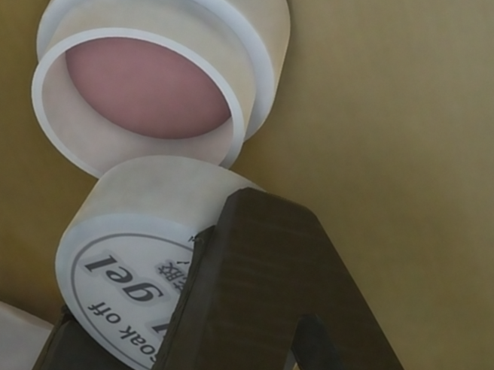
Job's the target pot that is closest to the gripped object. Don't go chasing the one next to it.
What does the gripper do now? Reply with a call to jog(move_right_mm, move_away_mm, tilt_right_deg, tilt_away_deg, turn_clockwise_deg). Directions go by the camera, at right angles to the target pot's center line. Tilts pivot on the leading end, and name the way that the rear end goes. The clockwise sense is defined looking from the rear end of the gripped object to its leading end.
jog(-14.0, -11.9, 9, -1, 0)
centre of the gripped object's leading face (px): [202, 251]
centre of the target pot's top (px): [135, 115]
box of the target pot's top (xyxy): [31, 28, 243, 193]
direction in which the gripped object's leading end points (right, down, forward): [0.40, -0.60, 0.69]
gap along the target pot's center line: 8 mm
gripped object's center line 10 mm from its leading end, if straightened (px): [186, 310]
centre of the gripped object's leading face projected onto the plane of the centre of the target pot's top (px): [215, 206]
